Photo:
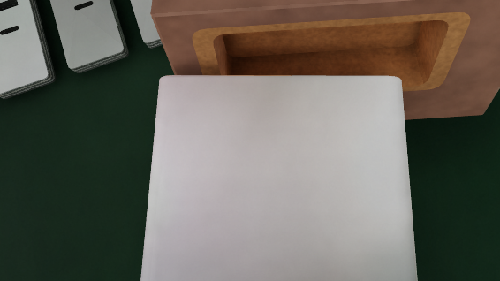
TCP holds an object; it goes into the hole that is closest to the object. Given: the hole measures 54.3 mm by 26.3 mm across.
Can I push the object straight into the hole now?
Not yet. Tilt the object's back end 5 deg right and 15 deg closer to the camera, pivoting on its leading end. Shift the object 12.4 mm right and 0.6 mm closer to the camera. Then push it straight in.
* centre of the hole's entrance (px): [328, 62]
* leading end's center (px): [280, 93]
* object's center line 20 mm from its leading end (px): [280, 176]
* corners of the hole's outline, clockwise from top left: [210, 34], [452, 19], [426, 85], [226, 98]
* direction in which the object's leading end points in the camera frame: [0.00, -0.95, 0.31]
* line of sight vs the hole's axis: 53 deg
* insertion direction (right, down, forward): [-0.05, -0.83, 0.55]
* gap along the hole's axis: 7.4 mm
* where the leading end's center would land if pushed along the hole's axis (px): [279, 69]
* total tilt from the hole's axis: 16 deg
